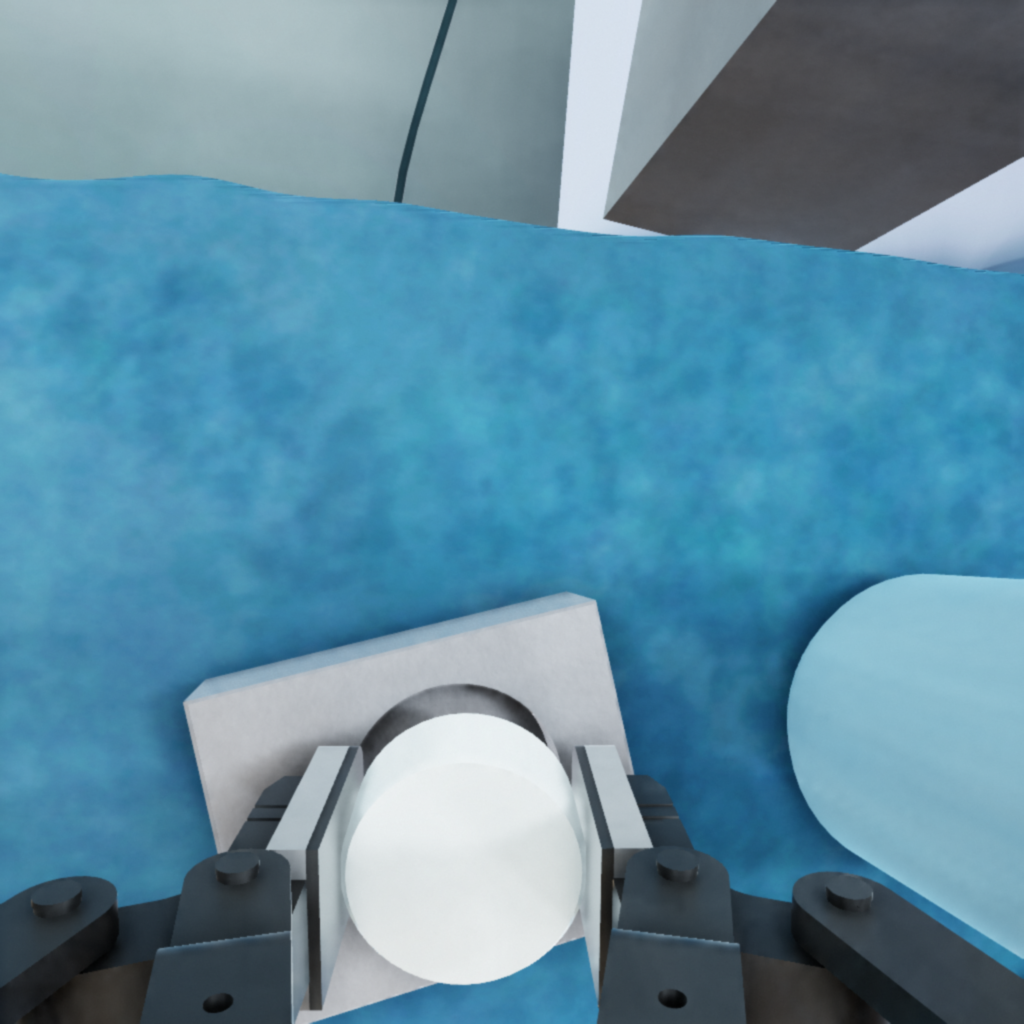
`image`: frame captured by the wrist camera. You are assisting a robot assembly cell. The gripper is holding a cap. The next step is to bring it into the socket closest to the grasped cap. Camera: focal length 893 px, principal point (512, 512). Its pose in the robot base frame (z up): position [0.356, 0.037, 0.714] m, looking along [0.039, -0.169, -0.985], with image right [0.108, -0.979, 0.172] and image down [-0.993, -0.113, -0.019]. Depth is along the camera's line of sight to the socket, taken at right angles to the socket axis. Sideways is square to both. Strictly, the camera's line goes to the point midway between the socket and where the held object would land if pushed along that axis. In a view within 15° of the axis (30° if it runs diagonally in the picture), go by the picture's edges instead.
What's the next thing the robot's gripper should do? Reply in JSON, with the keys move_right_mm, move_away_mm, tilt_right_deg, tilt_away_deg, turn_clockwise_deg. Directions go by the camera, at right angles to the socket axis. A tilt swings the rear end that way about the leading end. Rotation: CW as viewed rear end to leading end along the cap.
{"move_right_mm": 0.2, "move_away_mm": -0.5, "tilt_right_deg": 10, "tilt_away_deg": -6, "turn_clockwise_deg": 0}
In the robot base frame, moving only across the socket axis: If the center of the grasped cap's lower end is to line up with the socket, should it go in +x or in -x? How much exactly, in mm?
+x, 0.5 mm
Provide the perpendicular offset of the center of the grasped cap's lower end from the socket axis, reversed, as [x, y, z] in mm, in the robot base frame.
[0.5, 0.0, 0.0]
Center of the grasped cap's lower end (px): (465, 819)
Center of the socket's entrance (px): (457, 793)
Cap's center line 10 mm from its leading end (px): (465, 850)
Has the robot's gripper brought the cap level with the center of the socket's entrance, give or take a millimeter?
No
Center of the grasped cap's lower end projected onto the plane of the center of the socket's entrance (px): (457, 796)
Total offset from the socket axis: 0.5 mm
